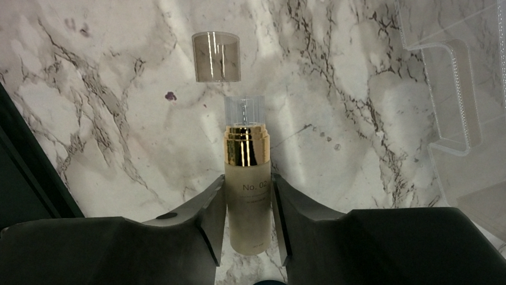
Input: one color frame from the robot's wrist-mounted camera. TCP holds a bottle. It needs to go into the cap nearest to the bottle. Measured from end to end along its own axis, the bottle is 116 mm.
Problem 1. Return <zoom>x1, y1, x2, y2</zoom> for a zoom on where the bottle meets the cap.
<zoom>150, 60, 320, 230</zoom>
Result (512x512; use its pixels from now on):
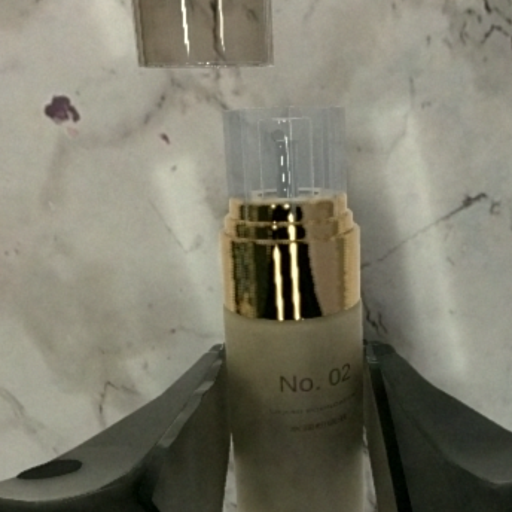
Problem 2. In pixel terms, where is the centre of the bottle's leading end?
[284, 108]
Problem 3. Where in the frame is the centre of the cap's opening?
[207, 67]
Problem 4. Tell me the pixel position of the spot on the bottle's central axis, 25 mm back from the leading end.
[288, 216]
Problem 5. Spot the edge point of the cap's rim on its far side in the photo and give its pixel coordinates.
[211, 68]
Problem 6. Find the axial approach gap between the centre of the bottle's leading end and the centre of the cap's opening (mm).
9.5
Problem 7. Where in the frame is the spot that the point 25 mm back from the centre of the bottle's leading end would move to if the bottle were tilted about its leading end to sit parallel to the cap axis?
[287, 214]
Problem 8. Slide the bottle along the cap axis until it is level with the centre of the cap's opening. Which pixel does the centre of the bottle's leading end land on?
[282, 64]
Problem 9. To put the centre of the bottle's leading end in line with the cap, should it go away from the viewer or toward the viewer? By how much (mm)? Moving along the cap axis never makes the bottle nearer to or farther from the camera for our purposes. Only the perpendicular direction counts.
Hard to tell from this view: probably between 13.0 mm away and 36.0 mm away. A closer look or another angle would help.
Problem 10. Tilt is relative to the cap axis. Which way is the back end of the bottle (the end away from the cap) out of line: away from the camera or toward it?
Toward it
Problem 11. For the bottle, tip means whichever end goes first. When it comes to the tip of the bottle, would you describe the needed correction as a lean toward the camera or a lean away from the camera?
Toward
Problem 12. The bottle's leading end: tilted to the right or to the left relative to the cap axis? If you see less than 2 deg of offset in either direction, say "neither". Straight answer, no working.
neither
